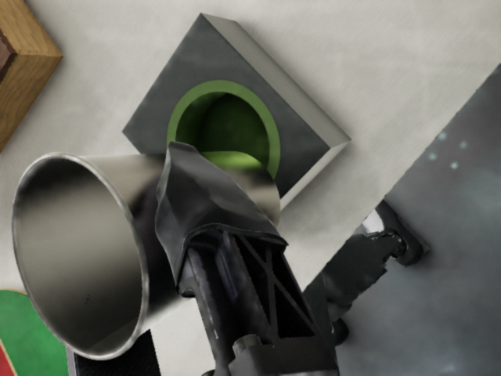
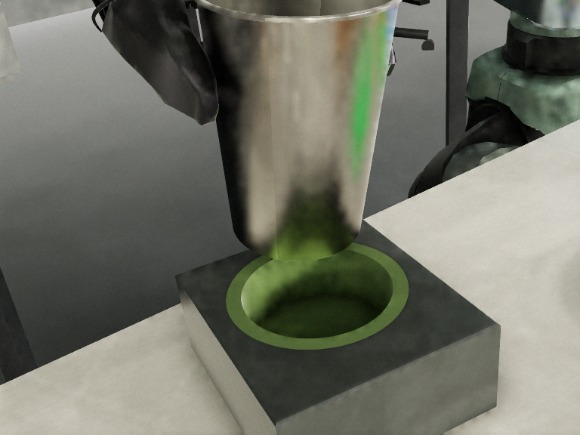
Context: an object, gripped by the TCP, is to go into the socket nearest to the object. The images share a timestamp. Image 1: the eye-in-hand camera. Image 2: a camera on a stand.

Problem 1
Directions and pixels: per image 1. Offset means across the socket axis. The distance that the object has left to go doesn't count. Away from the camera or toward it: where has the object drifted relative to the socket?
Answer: Toward it
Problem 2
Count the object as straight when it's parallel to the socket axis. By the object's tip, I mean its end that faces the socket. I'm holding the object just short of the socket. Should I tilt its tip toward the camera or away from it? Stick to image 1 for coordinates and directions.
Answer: Away from the camera.
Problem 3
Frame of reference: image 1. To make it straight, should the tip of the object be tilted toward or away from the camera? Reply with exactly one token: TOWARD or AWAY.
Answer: AWAY
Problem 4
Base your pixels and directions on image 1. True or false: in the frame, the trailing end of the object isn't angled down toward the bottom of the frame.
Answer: True
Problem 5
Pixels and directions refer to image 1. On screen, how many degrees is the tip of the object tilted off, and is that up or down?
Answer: 3°, down
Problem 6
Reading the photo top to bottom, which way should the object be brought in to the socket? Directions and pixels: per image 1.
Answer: Toward the top
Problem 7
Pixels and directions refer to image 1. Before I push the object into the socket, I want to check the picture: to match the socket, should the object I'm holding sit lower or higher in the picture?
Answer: higher
